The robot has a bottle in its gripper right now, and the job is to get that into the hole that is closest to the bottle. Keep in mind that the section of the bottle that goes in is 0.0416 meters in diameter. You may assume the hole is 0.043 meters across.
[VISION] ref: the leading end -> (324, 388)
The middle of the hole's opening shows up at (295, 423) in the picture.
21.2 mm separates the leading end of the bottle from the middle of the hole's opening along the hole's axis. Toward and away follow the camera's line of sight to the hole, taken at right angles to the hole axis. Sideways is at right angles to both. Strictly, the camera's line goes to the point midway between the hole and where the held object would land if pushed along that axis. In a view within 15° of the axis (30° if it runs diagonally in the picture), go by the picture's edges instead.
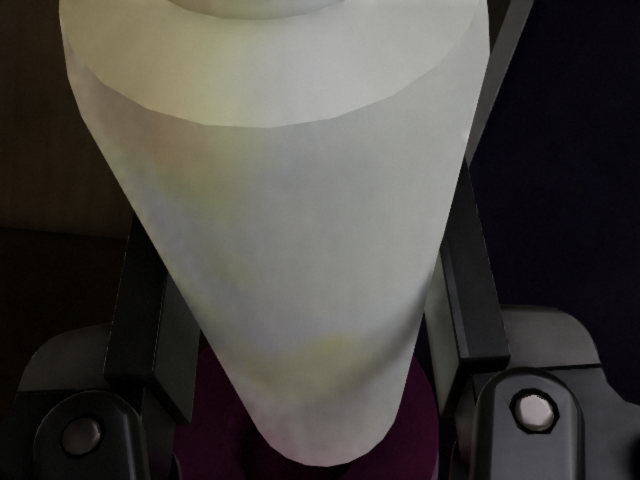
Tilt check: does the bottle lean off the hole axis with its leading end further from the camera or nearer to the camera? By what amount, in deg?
further, 10 degrees

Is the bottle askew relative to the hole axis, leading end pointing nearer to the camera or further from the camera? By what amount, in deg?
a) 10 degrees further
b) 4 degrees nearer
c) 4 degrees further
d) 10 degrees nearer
a

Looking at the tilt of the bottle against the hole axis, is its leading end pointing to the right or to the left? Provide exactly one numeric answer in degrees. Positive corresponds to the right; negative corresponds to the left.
-3

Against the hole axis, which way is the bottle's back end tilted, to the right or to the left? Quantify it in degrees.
right, 3 degrees

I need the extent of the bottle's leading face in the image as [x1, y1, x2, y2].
[249, 318, 401, 467]

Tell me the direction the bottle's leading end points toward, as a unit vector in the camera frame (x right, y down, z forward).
[0.04, 0.50, 0.87]

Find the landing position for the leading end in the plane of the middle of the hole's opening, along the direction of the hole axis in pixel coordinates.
(334, 418)

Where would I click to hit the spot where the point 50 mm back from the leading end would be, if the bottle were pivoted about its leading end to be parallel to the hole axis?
(292, 286)

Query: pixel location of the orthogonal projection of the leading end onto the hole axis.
(282, 393)

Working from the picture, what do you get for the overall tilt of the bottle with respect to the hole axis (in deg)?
11 degrees
